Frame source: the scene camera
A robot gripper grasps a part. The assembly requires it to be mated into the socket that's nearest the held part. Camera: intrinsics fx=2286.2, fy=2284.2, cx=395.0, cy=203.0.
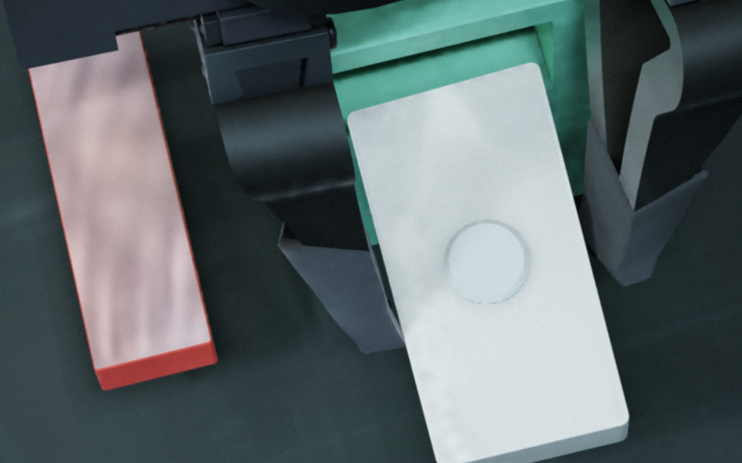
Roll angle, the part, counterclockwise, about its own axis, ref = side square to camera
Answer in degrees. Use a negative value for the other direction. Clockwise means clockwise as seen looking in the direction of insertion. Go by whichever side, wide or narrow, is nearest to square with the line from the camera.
0
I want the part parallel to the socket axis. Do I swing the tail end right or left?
Right
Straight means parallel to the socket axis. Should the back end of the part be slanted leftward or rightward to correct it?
It should be slanted rightward.
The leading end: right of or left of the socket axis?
Left
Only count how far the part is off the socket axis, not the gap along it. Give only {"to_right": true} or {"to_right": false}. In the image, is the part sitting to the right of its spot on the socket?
{"to_right": false}
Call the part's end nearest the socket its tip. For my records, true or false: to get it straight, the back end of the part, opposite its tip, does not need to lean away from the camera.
True
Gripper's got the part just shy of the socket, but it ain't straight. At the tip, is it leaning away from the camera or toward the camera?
Toward
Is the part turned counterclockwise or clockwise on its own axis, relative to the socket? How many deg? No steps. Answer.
4° counterclockwise
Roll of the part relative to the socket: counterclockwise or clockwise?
Counterclockwise
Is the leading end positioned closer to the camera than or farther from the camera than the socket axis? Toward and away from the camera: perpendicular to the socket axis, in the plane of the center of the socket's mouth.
Farther
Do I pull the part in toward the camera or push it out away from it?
Pull it in toward the camera, 3 mm.
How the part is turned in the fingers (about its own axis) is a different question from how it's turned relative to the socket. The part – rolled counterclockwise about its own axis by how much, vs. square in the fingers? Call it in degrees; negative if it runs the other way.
7
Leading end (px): [446, 99]
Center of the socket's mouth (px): [446, 81]
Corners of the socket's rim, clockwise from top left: [332, 73], [552, 20], [553, 88], [344, 138]
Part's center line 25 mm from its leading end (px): [476, 221]
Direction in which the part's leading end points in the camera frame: [-0.22, -0.94, 0.25]
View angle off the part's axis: 73°
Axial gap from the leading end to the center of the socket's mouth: 2 mm
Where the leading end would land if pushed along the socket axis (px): [443, 89]
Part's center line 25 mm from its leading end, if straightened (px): [478, 211]
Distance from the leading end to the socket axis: 3 mm
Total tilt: 12°
